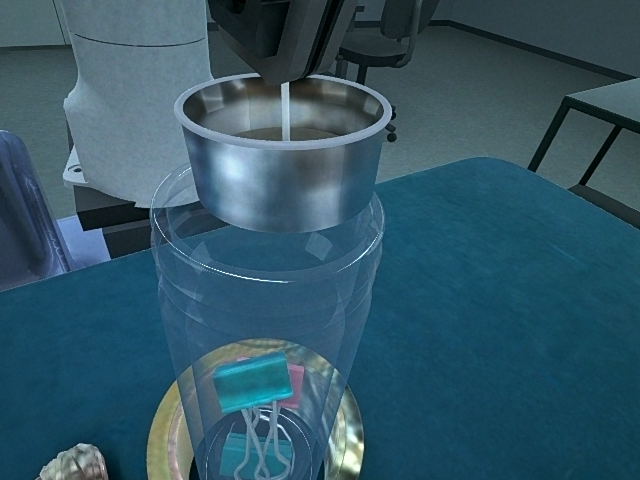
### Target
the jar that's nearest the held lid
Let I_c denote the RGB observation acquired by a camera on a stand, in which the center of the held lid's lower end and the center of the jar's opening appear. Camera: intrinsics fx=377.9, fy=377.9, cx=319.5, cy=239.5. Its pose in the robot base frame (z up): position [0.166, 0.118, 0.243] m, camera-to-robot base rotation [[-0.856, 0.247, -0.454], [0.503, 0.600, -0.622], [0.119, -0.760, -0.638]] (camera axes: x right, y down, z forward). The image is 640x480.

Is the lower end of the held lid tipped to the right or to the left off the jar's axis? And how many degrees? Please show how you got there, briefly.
Lower end at [286, 181]
20 mm back along its center line: [285, 108]
If it were straight, that would be at [292, 110]
The difference has a component of 6.5 px to the left
At about 4.18 px/mm, that's 6.5 / 4.18 = 1.6 mm
Its tail end leans asin(1.6 / 20) = 5° that way, so its lower end points to the right
=> 5° right
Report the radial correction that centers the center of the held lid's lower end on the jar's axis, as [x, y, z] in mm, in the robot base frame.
[5.1, 2.4, 0.0]
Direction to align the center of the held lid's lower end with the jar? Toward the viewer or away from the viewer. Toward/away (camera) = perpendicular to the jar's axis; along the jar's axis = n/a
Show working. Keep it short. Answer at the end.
Lower end at [286, 181], jar at [273, 198]
Gap along the axis ≈ 2.7 mm
Pushed straight in, it lands at [286, 190]
Its miss has a component of 9.1 px away from the viewer
Scale that way ≈ 2.03 px/mm
Offset = 9.1 / 2.03 = 4.5 mm
=> toward
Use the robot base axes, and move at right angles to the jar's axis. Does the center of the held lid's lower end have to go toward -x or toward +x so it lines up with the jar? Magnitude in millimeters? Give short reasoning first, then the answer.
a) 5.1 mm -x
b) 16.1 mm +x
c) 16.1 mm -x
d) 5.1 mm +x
Move to the right ≈ -3.4 mm, along [-0.89, 0.46, 0.00]
Move away from the viewer ≈ -4.5 mm, along [-0.46, -0.89, 0.00]
x: -3.4 × -0.89 + -4.5 × -0.46 = 5.1 mm
=> d
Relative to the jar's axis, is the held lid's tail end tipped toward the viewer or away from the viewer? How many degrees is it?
2° away
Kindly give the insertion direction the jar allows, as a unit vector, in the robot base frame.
[0.00, 0.00, -1.00]
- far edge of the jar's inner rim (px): [277, 150]
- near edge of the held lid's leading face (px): [284, 234]
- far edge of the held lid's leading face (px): [288, 145]
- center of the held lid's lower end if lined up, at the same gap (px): [273, 189]
